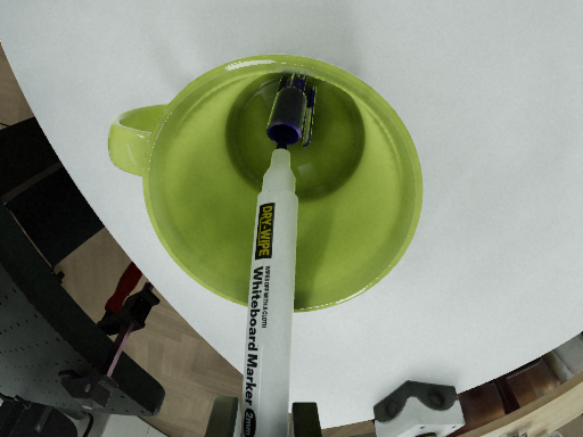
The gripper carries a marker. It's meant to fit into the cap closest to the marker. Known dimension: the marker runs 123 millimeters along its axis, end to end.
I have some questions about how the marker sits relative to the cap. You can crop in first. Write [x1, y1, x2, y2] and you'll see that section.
[210, 90, 330, 210]
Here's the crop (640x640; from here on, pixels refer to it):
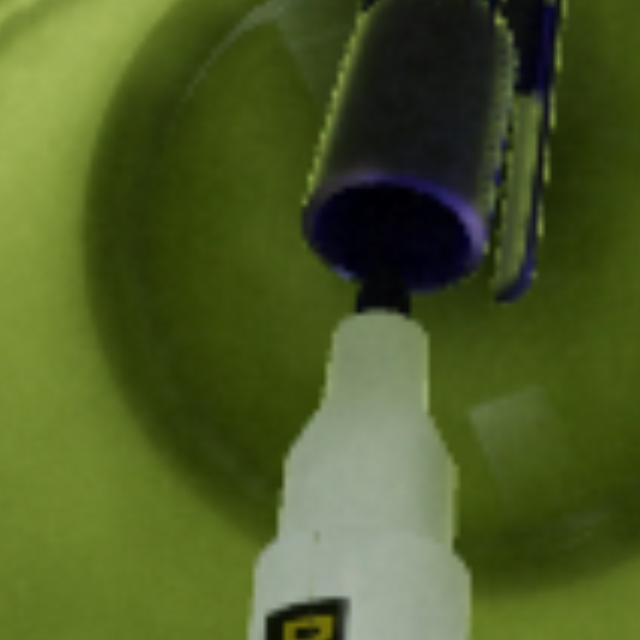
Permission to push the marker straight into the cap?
No. Swing the marker's back end 6° left, pivoting on its leading end. Then push it straight in.
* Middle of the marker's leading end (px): (386, 265)
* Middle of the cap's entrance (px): (392, 237)
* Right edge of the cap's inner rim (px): (471, 255)
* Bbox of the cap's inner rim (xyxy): [313, 182, 471, 288]
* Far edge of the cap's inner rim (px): (381, 286)
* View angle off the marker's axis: 50°
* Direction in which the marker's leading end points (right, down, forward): [0.04, -0.91, 0.42]
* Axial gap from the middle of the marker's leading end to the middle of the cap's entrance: 4.4 mm
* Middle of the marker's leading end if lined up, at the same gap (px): (383, 278)
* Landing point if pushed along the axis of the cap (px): (395, 224)
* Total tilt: 6°
